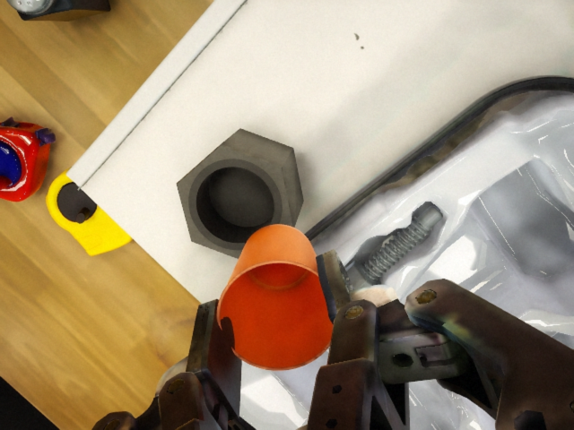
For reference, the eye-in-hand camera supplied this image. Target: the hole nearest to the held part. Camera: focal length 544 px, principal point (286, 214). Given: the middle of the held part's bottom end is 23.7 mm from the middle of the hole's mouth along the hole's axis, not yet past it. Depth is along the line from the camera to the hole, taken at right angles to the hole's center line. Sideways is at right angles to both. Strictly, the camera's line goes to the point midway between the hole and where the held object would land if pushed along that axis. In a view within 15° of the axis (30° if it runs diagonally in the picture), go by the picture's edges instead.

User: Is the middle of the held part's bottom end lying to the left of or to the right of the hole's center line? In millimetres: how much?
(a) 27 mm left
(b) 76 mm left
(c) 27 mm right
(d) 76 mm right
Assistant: c
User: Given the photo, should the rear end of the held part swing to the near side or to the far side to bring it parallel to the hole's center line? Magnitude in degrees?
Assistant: 4.6° to the far side
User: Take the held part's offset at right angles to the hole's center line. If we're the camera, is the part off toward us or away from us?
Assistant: away from us
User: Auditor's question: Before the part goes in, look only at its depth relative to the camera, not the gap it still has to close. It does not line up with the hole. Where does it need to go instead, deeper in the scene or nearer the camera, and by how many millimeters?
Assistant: Nearer the camera, 1 mm
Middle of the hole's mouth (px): (234, 205)
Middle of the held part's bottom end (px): (278, 257)
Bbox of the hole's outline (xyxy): [196, 167, 274, 242]
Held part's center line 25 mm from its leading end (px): (278, 283)
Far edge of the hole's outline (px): (218, 238)
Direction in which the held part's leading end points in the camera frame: [-0.01, -0.32, 0.95]
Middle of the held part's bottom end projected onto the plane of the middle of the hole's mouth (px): (285, 236)
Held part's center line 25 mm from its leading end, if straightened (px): (268, 283)
